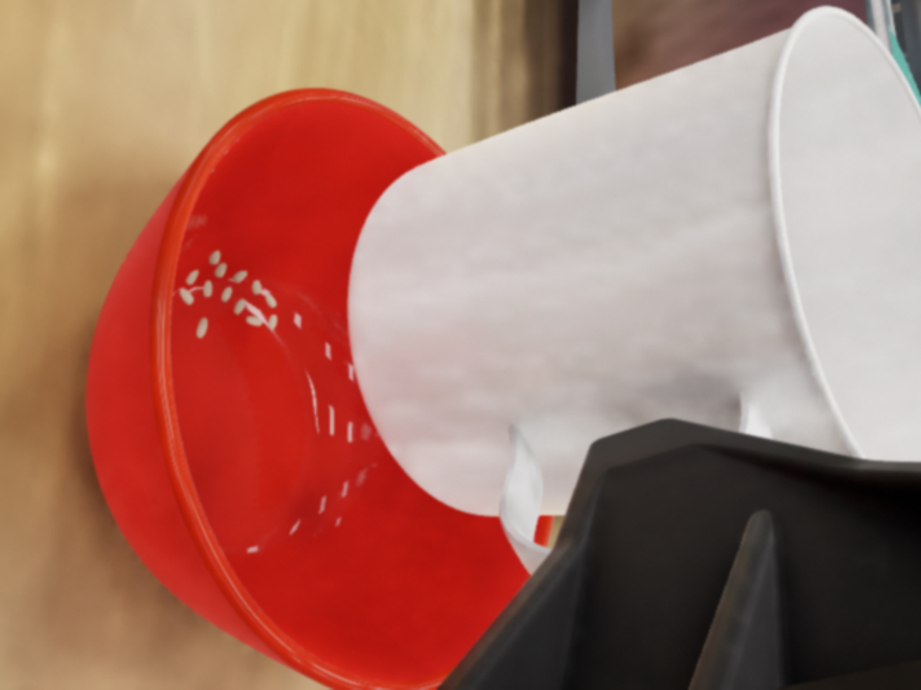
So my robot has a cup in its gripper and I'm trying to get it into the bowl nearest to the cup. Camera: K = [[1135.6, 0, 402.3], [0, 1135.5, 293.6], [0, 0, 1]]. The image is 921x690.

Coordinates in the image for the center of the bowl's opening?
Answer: [391, 382]

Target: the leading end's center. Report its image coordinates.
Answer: [464, 337]

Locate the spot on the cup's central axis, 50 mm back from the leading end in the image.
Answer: [701, 290]

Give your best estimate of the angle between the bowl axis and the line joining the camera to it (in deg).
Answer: 52°

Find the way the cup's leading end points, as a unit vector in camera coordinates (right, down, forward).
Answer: [-0.73, 0.18, 0.66]

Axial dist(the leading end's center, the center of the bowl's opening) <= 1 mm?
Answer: No

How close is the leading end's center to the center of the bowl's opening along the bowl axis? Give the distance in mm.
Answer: 8 mm

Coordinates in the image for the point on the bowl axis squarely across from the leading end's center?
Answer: [425, 374]

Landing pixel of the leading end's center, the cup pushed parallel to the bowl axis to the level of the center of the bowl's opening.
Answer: [432, 345]

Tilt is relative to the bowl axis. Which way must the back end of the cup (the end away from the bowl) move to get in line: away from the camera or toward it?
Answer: Away from the camera

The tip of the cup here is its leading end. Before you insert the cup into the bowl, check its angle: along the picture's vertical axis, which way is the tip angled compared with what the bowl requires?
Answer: Up

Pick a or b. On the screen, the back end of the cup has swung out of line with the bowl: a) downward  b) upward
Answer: a

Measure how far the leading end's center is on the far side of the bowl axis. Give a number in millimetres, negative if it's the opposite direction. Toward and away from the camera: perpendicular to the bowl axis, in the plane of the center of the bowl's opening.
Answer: 15

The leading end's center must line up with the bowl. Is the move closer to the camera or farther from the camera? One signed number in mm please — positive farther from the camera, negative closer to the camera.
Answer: -15
